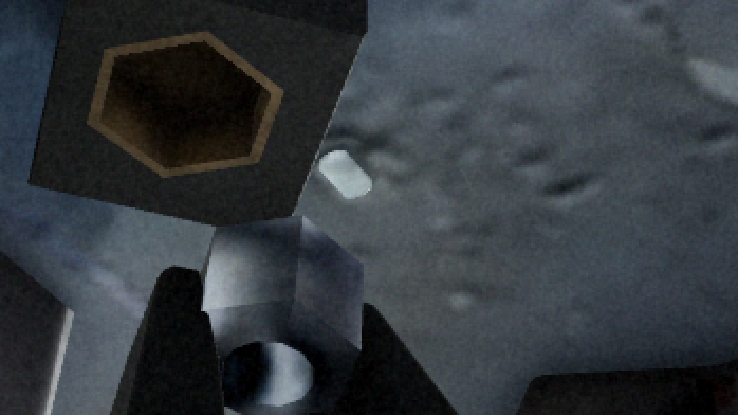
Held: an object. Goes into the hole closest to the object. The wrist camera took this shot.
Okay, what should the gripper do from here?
Tilt the object's tail end 5° further from the camera, pivoting on its leading end. Shift the object 11 mm to the left and 7 mm nearer to the camera. Then push it straight in.
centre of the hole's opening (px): x=184, y=107
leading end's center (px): x=278, y=277
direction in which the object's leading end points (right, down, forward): [0.08, -0.57, 0.82]
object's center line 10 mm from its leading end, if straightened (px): x=272, y=360
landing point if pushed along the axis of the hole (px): x=286, y=168
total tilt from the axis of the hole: 5°
